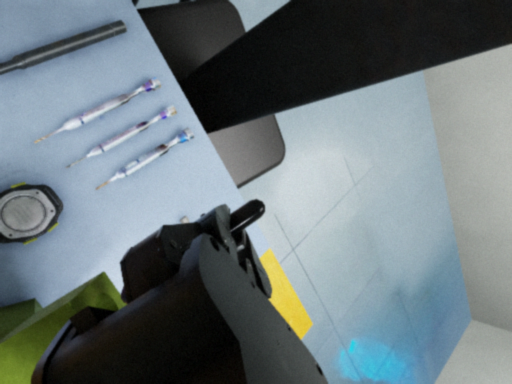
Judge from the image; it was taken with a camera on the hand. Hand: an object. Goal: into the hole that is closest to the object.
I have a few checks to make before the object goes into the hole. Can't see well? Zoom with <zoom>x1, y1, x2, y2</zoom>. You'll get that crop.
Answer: <zoom>60, 250, 160, 350</zoom>
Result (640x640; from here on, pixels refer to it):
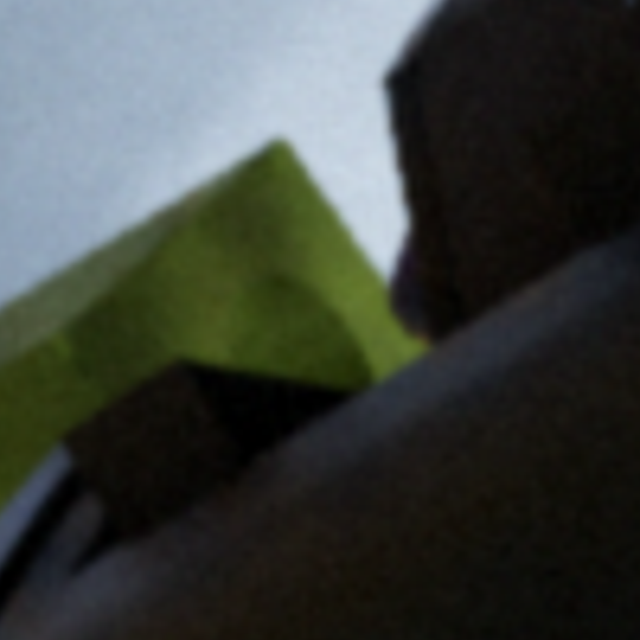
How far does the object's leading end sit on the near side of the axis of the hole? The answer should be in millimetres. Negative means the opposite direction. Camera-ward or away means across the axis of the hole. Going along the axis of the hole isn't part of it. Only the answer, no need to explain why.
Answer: 0.3
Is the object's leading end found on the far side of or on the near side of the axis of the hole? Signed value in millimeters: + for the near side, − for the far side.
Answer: 0.3
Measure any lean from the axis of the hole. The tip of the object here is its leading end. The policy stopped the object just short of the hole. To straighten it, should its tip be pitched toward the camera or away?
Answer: Its tip should be pitched toward the camera.
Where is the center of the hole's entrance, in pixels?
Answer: (307,373)
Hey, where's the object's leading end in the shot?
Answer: (416,308)
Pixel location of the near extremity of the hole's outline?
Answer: (249,409)
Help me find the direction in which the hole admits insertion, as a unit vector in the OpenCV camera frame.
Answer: [-0.85, 0.52, -0.04]
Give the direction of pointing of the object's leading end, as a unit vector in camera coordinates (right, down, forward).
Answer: [-0.82, 0.57, 0.03]
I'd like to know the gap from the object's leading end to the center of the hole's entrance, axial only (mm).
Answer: 12.4 mm
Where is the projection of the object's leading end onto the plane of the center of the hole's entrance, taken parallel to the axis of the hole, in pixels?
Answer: (307,375)
